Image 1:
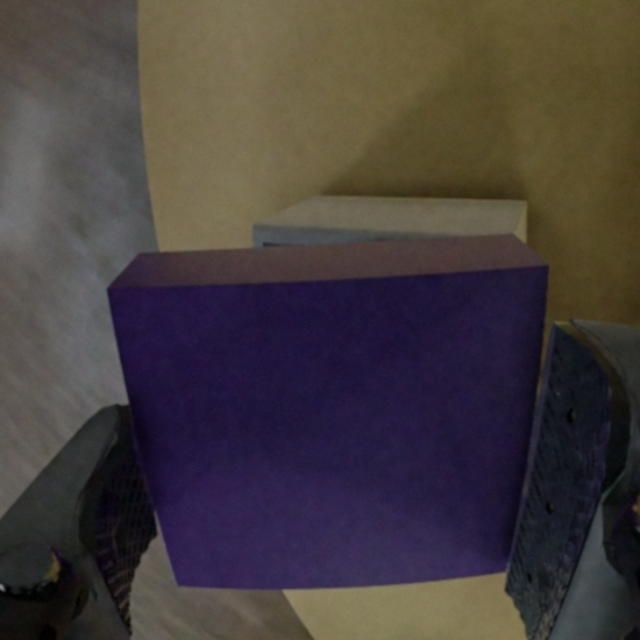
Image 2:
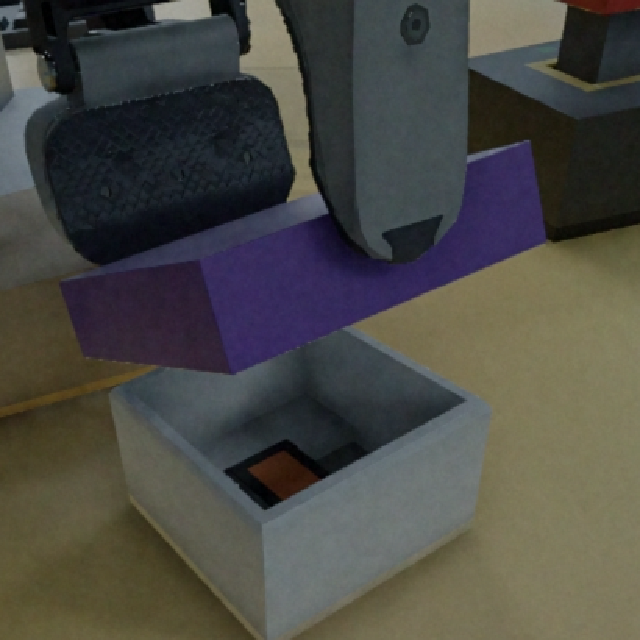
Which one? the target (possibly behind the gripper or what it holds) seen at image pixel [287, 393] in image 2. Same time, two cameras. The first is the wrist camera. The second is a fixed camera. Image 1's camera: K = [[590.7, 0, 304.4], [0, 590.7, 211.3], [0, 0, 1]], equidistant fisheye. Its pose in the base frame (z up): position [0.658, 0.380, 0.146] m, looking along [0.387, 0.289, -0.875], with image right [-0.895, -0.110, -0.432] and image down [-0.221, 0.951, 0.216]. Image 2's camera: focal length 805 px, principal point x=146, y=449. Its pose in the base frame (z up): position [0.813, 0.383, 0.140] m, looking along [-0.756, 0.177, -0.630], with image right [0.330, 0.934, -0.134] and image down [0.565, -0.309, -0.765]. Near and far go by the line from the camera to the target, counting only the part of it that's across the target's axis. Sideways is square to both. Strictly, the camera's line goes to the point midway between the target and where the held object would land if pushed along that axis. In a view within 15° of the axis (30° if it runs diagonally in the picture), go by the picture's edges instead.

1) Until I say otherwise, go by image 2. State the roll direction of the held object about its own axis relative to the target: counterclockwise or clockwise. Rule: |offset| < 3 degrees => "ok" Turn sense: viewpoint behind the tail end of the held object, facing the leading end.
ok

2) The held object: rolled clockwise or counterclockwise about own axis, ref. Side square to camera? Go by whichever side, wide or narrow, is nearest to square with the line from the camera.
counterclockwise

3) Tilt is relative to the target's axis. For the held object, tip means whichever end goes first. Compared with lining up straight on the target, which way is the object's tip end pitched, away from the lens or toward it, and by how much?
Toward the lens, 21°

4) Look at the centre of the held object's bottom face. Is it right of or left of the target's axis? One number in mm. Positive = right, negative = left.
+0.5

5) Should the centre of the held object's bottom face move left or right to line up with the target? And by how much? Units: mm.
left, 0.5 mm

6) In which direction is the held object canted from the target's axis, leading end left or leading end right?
right
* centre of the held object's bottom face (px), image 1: x=334, y=408
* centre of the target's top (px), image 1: x=373, y=360
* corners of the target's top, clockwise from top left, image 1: x=248, y=227, x=510, y=239, x=494, y=483, x=270, y=442
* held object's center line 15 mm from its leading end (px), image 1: x=335, y=456
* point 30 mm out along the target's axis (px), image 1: x=316, y=431
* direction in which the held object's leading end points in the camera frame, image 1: [0.03, -0.24, 0.97]
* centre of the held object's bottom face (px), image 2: x=287, y=307
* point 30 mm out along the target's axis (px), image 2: x=284, y=266
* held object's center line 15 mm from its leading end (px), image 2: x=268, y=232
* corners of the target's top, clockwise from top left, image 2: x=107, y=387, x=306, y=297, x=492, y=401, x=261, y=529
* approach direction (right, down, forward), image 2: [0.13, 0.76, 0.63]
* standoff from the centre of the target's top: 21.2 mm
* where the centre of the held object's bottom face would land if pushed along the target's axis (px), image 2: x=290, y=394
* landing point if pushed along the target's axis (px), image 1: x=372, y=361

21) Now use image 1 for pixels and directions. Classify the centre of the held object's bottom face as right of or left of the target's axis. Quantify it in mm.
left, 0.2 mm
